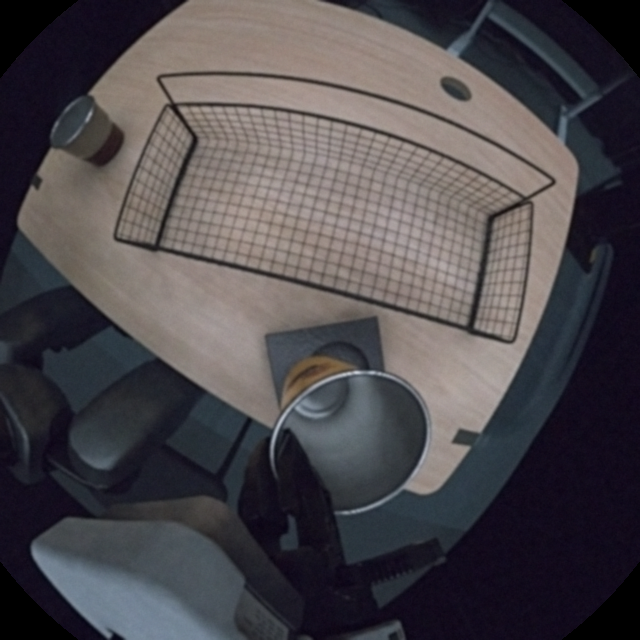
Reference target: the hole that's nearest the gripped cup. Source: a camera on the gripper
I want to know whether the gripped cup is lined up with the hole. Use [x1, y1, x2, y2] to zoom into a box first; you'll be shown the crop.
[210, 260, 420, 470]
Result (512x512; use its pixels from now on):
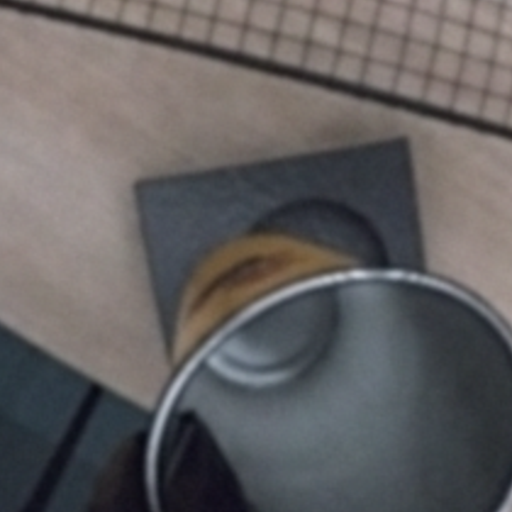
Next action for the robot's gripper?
Tilt the gripped cup's back end 8° to the left, pivoting on its leading end. Move the gripped cup 20.6 mm to the right and 3.7 mm nearer to the camera. Then guide it straight in.
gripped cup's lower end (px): (264, 315)
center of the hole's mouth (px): (312, 276)
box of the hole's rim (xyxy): [233, 198, 389, 349]
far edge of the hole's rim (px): (327, 347)
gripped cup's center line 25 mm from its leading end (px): (277, 337)
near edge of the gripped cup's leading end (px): (246, 238)
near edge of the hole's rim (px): (295, 199)
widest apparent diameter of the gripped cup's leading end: 162 px
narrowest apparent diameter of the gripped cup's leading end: 151 px
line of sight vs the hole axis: 16°
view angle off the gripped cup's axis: 19°
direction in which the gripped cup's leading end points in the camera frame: [-0.17, -0.04, 0.98]
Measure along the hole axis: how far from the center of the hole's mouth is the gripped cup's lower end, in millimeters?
Hard to tell from this far: probably 12 to 39 mm. A closer look would help.
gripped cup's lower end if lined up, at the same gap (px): (318, 293)
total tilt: 8°
